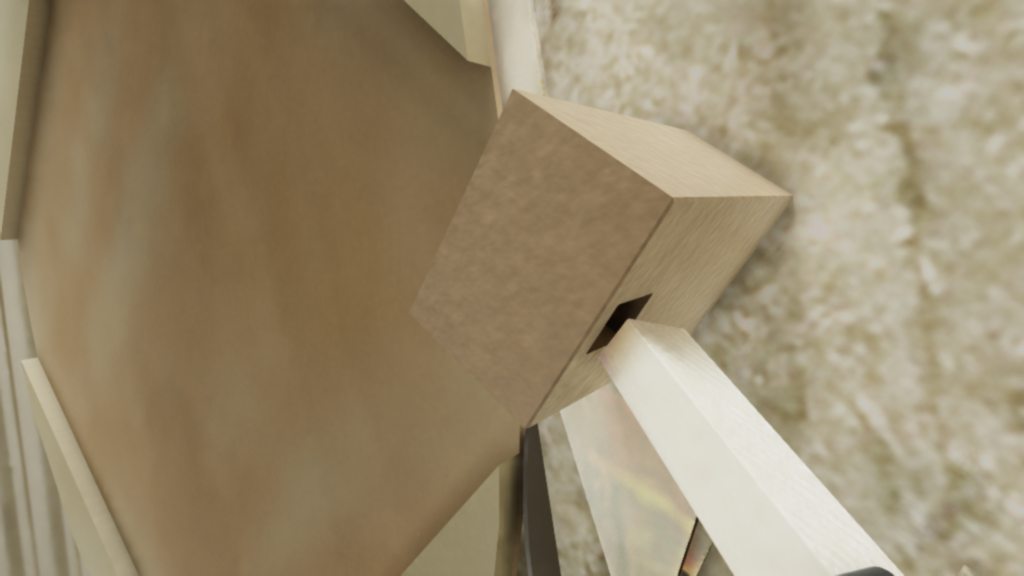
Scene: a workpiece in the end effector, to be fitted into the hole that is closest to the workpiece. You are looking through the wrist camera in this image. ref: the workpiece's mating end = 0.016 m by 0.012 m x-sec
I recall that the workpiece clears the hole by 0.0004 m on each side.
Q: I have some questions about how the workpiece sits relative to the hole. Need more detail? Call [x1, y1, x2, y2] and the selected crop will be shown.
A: [530, 146, 960, 576]
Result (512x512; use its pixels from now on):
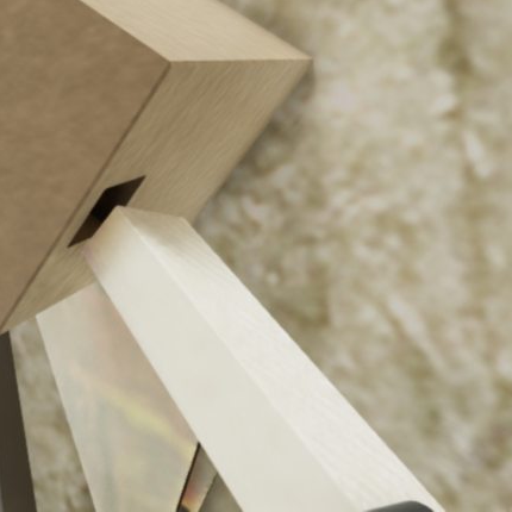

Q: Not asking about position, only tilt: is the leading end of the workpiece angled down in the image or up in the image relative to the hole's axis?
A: up

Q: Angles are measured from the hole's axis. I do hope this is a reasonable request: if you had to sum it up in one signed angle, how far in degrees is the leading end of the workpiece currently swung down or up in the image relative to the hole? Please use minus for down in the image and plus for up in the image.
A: +12°

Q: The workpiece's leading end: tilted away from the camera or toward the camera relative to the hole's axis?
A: away

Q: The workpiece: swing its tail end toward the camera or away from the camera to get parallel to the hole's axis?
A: away

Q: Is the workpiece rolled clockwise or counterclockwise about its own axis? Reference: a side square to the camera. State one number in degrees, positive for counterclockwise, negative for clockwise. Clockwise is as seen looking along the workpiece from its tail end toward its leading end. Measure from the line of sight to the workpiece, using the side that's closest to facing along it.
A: 30
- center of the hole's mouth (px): x=107, y=210
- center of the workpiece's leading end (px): x=131, y=232
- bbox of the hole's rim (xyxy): [66, 174, 147, 248]
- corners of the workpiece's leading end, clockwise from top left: x=114, y=200, x=182, y=214, x=147, y=261, x=78, y=251
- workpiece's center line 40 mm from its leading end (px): x=284, y=441
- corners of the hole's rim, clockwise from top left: x=105, y=188, x=147, y=174, x=110, y=228, x=66, y=248
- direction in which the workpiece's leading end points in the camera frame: [-0.33, -0.60, 0.72]
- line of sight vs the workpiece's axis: 54 degrees
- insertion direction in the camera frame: [-0.69, -0.60, 0.41]
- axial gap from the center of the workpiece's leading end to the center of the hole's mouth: 5.5 mm
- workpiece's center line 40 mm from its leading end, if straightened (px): x=343, y=408
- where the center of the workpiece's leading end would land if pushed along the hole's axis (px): x=106, y=212
